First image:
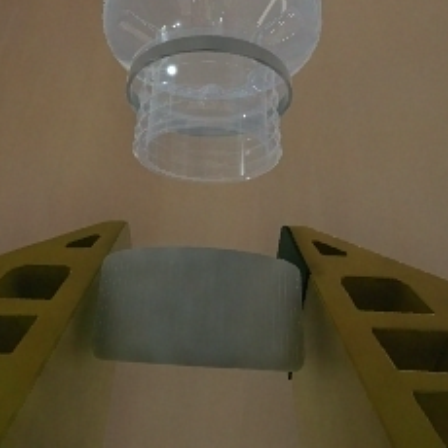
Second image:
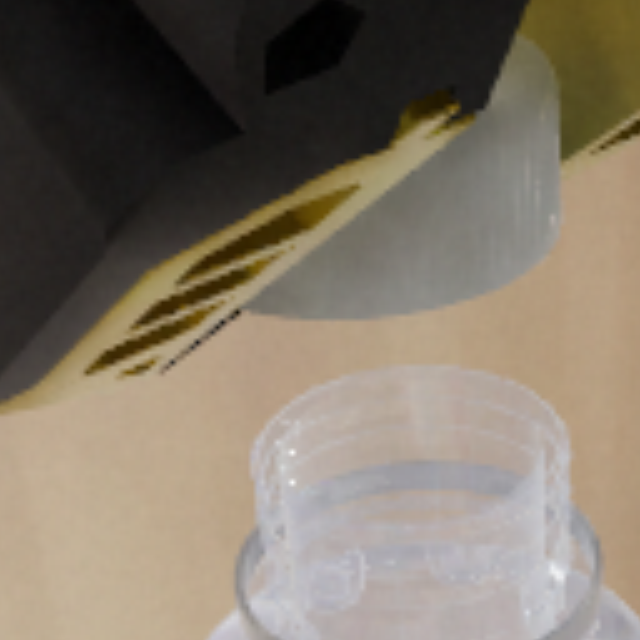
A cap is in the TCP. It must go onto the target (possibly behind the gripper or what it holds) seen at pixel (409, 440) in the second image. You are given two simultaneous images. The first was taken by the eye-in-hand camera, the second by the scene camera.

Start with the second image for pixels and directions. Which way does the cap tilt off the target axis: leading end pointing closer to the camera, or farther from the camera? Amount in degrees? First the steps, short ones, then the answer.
If it were straight, the cap would be seen about 66° from end-on
It's seen about 66° from end-on
Its tail end leans 66 - 66 = 0°
So: 0°

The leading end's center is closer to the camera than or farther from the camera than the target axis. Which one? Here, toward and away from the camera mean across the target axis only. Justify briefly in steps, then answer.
The second image: leading end at (359, 227), target at (409, 440)
The first image: leading end at (200, 269), target at (206, 158)
Let g be the gap along the axis, d the offset away from the second image's camera, and s the offset to the right in the second image
s ≈ -2.9 mm
In the second image it looks 18.6 mm out along the axis: 0.85 g + 0.53 d + 0.01 s = 18.6
In the first image it looks -0.4 mm across the axis (right is positive): -0.61 d - 0.8 s = -0.4
Solving: g = 19.1 mm, d = 4.5 mm
So: farther
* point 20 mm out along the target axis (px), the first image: (202, 268)
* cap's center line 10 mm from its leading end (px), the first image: (198, 332)
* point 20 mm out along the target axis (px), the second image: (394, 237)
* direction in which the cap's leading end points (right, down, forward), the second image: [0.07, 0.88, 0.48]
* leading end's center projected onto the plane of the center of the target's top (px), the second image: (375, 417)
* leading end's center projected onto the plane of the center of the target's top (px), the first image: (204, 169)

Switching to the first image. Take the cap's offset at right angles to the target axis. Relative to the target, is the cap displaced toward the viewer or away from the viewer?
Away from the viewer

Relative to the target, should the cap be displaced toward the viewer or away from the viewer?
Toward the viewer
